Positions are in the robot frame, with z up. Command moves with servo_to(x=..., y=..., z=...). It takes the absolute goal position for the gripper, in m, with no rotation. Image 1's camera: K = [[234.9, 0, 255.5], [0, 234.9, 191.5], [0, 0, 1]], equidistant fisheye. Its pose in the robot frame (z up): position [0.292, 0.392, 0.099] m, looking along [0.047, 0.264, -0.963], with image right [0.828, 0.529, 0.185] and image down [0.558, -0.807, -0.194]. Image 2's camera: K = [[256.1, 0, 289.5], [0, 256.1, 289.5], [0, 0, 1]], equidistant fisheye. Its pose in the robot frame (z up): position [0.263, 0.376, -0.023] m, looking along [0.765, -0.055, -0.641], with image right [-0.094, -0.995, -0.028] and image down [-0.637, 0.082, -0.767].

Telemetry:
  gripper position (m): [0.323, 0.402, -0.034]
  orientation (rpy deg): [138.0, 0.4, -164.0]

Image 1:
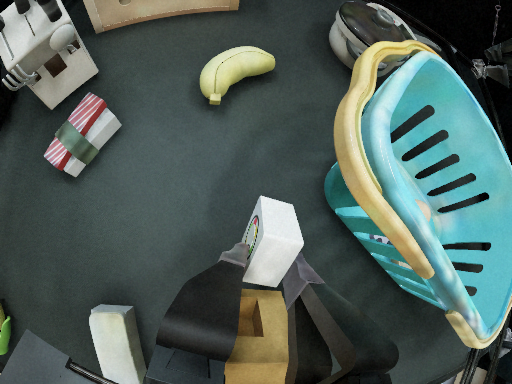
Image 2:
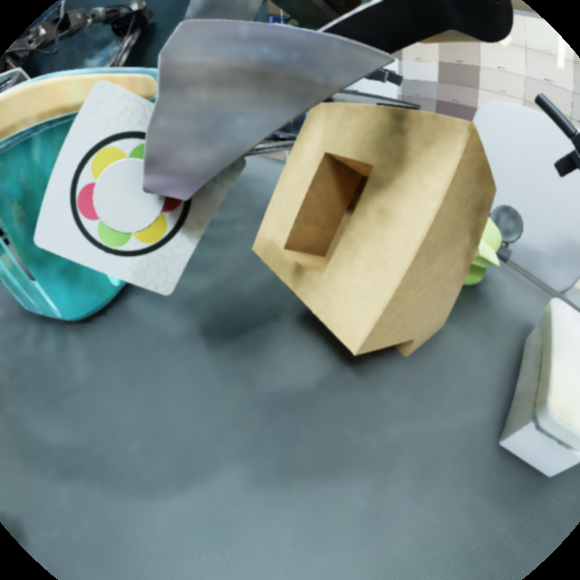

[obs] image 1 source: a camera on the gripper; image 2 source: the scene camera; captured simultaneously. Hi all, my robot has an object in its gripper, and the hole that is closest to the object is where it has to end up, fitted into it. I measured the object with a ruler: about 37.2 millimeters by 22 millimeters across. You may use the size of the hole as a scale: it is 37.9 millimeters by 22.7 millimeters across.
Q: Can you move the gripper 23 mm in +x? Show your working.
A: Now at [0.323, 0.402, -0.034]
Move by [0.023, 0.000, 0.000]
x: 0.323 + 0.023 = 0.346
y: 0.402 + 0.000 = 0.402
z: -0.034 + 0.000 = -0.034
=> servo_to(x=0.346, y=0.402, z=-0.034)
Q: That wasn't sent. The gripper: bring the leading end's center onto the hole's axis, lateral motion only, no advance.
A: servo_to(x=0.322, y=0.395, z=-0.024)
